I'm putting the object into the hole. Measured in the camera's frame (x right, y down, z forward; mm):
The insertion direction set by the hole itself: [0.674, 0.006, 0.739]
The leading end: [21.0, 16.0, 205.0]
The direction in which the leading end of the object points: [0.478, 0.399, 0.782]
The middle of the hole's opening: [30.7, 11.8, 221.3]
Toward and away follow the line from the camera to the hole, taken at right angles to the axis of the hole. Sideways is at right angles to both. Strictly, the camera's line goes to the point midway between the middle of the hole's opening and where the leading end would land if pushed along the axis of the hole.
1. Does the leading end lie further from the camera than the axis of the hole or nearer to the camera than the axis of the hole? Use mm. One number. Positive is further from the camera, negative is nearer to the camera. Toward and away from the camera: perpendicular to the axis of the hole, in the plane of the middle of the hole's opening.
-3
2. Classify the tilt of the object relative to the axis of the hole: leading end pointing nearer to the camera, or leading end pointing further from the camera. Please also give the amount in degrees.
13 deg further
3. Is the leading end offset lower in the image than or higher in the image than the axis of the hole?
lower
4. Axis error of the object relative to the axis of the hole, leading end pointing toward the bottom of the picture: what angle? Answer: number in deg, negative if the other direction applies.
22
